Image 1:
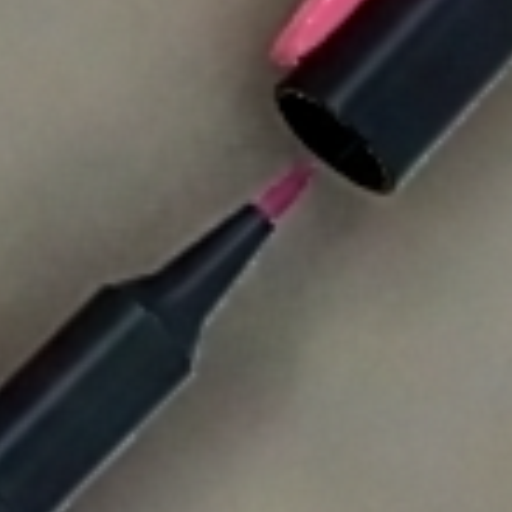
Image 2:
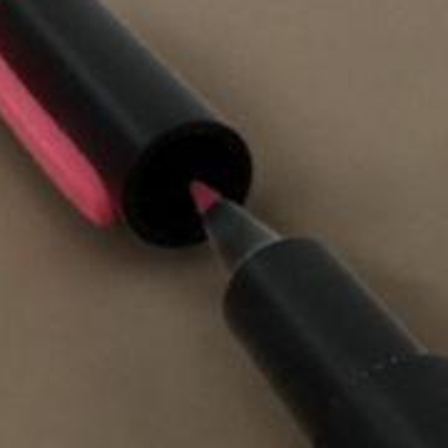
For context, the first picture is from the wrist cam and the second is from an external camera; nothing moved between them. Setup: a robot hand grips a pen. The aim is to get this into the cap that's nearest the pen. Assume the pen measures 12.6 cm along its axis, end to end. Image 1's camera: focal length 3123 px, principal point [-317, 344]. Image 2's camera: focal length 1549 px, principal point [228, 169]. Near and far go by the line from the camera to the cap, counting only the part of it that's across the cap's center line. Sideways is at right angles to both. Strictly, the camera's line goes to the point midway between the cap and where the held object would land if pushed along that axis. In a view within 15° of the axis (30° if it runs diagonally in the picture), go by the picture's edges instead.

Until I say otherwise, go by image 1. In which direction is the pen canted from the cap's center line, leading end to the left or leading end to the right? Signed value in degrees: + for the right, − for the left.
+2
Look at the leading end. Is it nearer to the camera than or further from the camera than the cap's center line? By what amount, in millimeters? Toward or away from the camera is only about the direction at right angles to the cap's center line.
nearer, 1.9 mm
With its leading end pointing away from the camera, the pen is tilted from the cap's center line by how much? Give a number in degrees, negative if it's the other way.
+3
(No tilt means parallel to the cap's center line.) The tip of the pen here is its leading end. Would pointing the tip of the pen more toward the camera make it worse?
No
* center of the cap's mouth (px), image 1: [332, 140]
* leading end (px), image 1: [313, 164]
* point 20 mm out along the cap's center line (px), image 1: [127, 360]
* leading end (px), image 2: [194, 184]
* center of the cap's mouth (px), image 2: [189, 186]
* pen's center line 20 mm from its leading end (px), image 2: [312, 329]
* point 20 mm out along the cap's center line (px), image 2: [318, 332]
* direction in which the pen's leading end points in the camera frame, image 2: [-0.38, -0.43, 0.82]
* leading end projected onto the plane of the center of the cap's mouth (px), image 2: [179, 167]
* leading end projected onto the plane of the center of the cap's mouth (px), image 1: [339, 136]
